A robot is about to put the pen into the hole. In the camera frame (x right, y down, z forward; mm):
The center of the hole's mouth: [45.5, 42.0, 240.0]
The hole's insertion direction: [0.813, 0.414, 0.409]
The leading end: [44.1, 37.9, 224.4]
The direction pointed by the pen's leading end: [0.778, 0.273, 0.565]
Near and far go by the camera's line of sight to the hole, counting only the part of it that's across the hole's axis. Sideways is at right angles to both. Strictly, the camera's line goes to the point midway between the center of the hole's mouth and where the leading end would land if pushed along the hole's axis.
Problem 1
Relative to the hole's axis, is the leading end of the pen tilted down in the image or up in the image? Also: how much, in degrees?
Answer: 7 deg up
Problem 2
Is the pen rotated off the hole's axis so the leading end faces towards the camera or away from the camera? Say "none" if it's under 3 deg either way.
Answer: Away
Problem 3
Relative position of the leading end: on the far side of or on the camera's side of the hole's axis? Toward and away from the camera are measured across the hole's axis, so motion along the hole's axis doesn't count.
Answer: Camera's side
